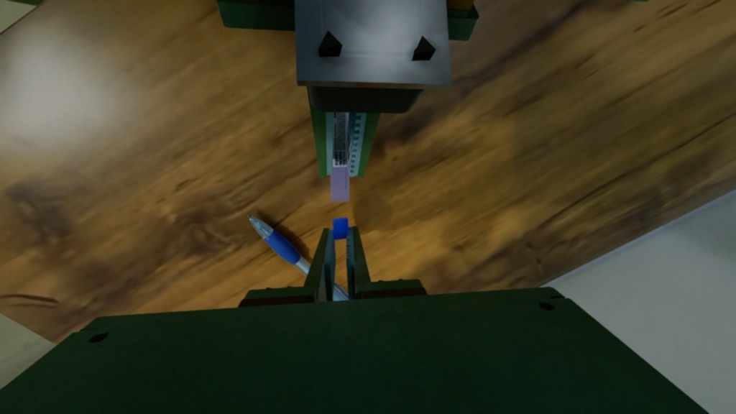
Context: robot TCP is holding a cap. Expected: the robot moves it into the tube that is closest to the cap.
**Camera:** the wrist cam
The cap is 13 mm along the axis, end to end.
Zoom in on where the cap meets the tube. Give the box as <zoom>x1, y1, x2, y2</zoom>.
<zoom>290, 170, 390, 270</zoom>
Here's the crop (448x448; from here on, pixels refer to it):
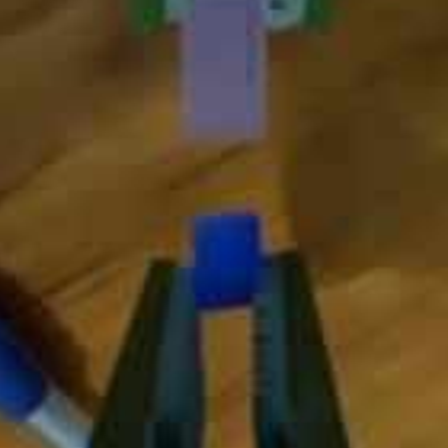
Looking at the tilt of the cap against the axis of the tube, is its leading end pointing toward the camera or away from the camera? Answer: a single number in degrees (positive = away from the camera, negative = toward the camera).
+9
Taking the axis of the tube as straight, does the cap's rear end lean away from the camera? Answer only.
no
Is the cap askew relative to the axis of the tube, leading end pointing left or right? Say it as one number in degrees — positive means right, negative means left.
-3
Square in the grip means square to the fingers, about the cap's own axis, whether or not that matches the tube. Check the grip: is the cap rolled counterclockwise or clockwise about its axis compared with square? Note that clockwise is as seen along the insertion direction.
clockwise
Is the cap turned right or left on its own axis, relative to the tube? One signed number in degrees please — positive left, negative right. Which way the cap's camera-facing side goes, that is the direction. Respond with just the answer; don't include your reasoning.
-5
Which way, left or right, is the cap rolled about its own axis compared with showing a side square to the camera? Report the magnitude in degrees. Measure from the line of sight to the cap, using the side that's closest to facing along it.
right, 8 degrees
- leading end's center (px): (224, 217)
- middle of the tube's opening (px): (223, 134)
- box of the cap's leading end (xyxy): [189, 209, 260, 225]
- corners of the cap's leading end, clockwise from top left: (189, 216), (255, 209), (260, 218), (192, 225)
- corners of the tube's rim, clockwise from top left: (187, 129), (257, 127), (259, 139), (188, 141)
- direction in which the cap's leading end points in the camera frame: [-0.02, -0.95, -0.31]
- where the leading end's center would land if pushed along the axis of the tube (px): (224, 135)
